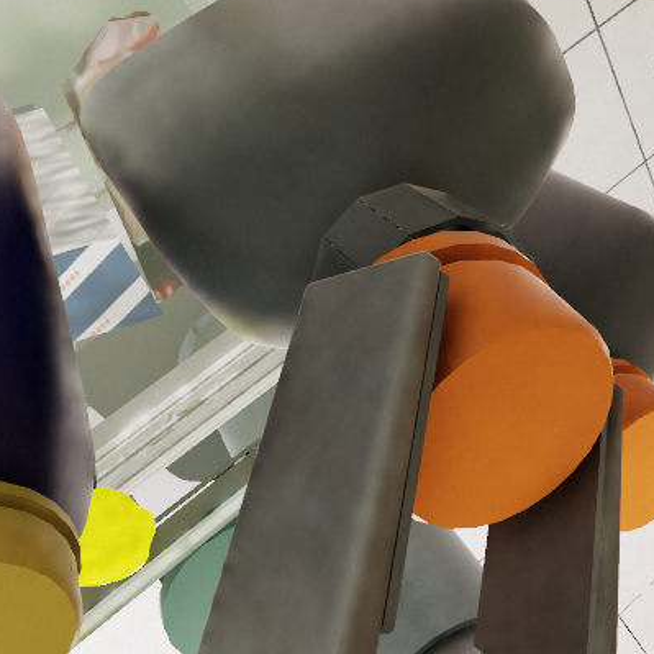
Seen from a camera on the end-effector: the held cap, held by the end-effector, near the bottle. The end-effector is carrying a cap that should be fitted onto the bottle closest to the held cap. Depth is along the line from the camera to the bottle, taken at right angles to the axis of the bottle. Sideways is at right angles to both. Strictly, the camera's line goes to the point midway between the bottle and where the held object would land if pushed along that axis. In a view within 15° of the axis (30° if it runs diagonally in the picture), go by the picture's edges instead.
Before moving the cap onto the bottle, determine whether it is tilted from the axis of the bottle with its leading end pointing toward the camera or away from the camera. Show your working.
If it were straight, the cap would be seen about 36° from end-on
It's seen about 43° from end-on
Its tail end leans 43 - 36 = 7° away from the camera, so its leading end points toward the camera
So: Toward
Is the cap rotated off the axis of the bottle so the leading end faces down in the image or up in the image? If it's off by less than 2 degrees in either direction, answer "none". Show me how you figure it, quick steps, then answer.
Leading end at [436, 342]
20 mm back along its center line: [488, 404]
If it were straight, that would be at [489, 390]
The difference has a component of 11.7 px down in the image
At about 5.99 px/mm, that's 11.7 / 5.99 = 2.0 mm
Its tail end leans asin(2.0 / 20) = 6° that way, so its leading end points up in the image
So: Up
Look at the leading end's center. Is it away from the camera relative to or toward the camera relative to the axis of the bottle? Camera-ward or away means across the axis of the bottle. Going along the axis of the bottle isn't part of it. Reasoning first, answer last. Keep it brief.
Leading end at [436, 342], bottle at [454, 317]
Gap along the axis ≈ 5.2 mm
Pushed straight on, it lands at [424, 331]
Its miss has a component of 12.7 px toward the camera
Scale that way ≈ 4.24 px/mm
Offset = 12.7 / 4.24 = 3.0 mm
So: Toward
